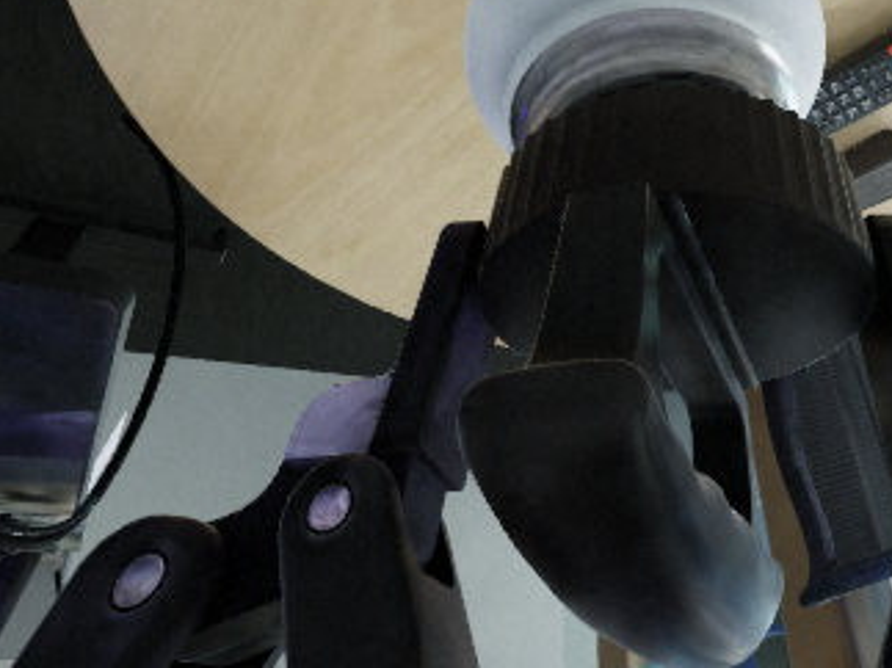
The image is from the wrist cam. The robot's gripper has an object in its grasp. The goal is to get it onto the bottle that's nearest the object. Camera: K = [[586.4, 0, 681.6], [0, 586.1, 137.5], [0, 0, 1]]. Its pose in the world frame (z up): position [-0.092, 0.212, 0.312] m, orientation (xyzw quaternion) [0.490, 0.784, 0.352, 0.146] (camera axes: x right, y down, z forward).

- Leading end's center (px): [677, 215]
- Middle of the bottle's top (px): [663, 180]
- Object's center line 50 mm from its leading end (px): [681, 507]
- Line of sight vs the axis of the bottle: 49°
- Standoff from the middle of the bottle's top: 1.00 cm
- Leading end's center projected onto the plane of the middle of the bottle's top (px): [671, 177]
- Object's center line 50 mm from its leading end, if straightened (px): [717, 503]
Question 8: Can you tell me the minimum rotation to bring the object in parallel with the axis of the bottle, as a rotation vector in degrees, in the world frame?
[-4, -4, 0]
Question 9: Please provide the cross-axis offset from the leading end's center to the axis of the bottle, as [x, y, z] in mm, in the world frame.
[1.4, -1.3, 0.0]
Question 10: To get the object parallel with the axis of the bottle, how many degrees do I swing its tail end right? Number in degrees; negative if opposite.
6
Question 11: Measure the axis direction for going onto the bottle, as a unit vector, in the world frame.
[0.00, 0.00, -1.00]
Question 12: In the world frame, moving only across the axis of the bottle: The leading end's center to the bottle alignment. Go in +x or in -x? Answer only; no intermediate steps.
+x
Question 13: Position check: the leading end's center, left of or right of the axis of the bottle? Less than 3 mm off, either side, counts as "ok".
ok
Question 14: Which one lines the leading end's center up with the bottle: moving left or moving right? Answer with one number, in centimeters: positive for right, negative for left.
-0.19
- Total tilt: 6°
